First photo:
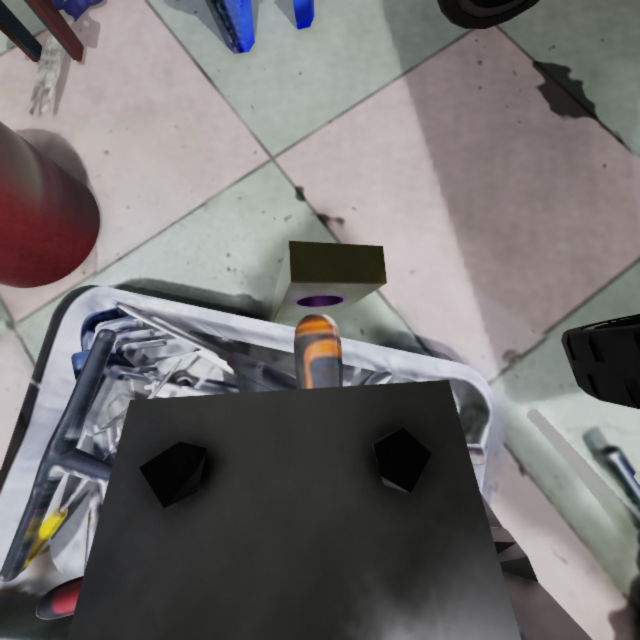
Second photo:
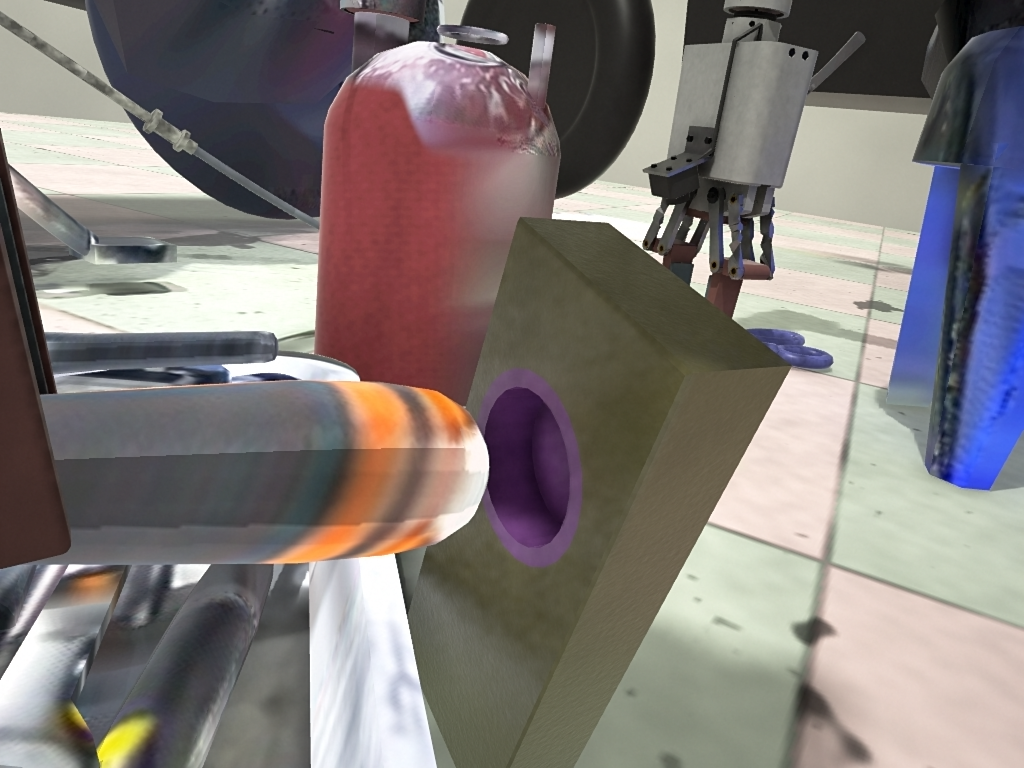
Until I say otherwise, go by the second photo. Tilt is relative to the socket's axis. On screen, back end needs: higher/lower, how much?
Lower, 5.0°

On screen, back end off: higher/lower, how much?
Higher, 5.0°

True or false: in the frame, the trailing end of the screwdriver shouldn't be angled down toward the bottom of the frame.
False

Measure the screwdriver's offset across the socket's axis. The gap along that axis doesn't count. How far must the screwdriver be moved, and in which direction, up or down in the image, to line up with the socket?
1.5 mm down

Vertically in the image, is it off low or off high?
High

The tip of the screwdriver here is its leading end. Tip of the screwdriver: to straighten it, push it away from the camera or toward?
Toward

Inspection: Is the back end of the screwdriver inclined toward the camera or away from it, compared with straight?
The back end is inclined 2.9° toward the camera.

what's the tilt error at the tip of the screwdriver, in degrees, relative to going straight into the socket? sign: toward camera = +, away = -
-2.9°

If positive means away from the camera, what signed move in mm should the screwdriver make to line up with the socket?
-2.7 mm

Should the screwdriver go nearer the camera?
Yes
